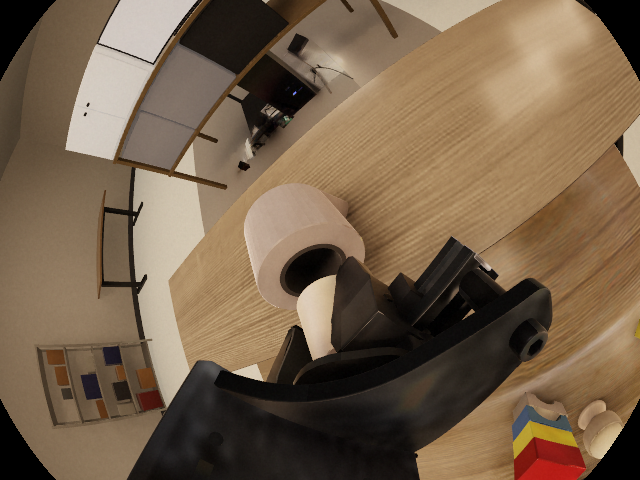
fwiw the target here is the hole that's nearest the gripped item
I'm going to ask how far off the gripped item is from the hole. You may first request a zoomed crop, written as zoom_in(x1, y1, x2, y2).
zoom_in(240, 190, 380, 330)
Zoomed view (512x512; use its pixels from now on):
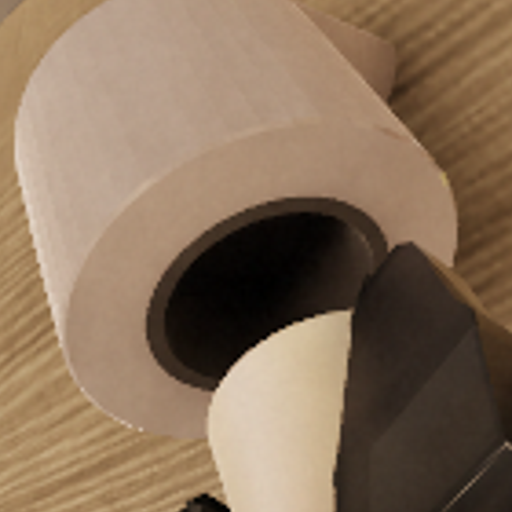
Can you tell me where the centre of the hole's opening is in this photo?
(272, 302)
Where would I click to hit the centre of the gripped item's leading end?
(327, 402)
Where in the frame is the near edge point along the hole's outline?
(234, 230)
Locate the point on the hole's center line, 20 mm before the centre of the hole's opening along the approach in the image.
(332, 413)
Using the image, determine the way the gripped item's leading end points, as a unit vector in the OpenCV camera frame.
[-0.28, -0.52, 0.81]
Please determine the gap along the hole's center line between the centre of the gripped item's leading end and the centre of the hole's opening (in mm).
20 mm
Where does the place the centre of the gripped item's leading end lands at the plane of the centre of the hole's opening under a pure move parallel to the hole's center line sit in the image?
(267, 291)
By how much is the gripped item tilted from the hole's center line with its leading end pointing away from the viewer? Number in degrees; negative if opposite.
6
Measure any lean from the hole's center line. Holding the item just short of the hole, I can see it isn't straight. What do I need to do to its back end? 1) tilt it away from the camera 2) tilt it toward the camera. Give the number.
1
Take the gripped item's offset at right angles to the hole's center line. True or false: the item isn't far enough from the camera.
True
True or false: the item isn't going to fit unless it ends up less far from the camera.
False
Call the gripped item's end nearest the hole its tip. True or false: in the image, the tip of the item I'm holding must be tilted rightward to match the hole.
False
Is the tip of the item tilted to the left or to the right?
The tip is tilted to the right.
